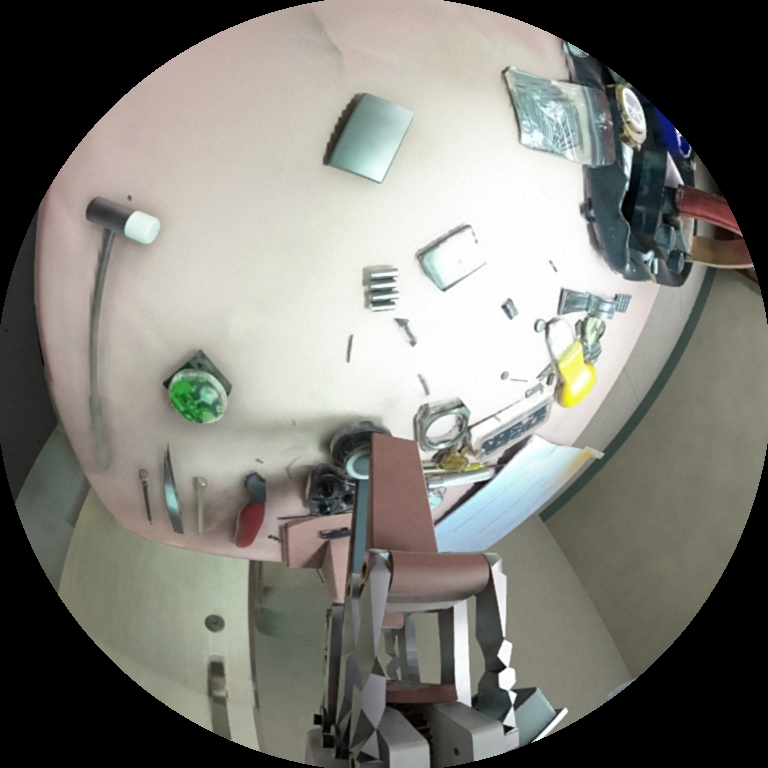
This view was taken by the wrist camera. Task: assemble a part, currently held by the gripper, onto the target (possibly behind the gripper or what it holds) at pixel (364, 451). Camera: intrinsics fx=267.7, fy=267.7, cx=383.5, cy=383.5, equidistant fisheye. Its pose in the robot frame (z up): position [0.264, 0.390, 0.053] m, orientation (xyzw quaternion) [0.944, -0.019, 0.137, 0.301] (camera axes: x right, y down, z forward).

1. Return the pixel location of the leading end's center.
(368, 460)

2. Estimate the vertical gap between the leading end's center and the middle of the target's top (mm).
9.4

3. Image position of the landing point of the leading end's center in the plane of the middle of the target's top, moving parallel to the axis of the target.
(363, 446)

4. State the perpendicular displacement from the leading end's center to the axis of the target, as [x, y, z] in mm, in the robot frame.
[0.3, -4.2, 0.0]

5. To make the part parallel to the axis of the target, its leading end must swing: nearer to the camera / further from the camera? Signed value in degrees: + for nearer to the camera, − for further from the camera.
+1

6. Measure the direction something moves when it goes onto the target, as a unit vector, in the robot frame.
[0.00, 0.00, -1.00]

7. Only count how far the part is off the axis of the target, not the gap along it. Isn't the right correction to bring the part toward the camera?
No

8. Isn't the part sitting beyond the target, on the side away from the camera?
No

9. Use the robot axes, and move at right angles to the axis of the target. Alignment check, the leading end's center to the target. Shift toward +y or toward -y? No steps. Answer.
-y

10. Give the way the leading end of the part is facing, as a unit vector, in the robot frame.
[0.03, -0.02, -1.00]
